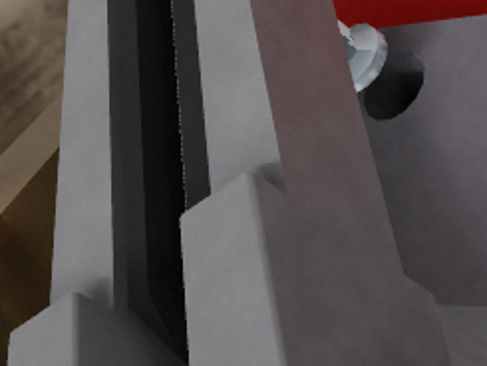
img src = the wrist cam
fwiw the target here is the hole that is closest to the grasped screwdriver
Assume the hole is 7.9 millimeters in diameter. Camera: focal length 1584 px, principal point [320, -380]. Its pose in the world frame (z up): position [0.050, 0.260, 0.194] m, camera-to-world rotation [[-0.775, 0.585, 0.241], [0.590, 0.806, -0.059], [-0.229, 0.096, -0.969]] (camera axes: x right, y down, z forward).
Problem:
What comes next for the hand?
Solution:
Shift the grasped screwdriver 3 mm closer to the camera. Then slide it straight in.

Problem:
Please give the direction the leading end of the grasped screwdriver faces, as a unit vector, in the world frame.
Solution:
[-0.02, 0.86, -0.51]

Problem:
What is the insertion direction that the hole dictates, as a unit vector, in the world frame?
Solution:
[0.00, 0.86, -0.51]
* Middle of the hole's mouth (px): [393, 85]
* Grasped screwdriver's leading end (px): [362, 64]
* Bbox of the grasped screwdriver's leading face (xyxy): [335, 33, 389, 95]
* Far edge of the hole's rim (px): [375, 69]
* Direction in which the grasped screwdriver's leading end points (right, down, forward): [0.64, 0.63, 0.44]
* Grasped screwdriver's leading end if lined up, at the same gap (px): [377, 71]
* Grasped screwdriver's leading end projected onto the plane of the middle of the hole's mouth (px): [378, 77]
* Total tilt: 1°
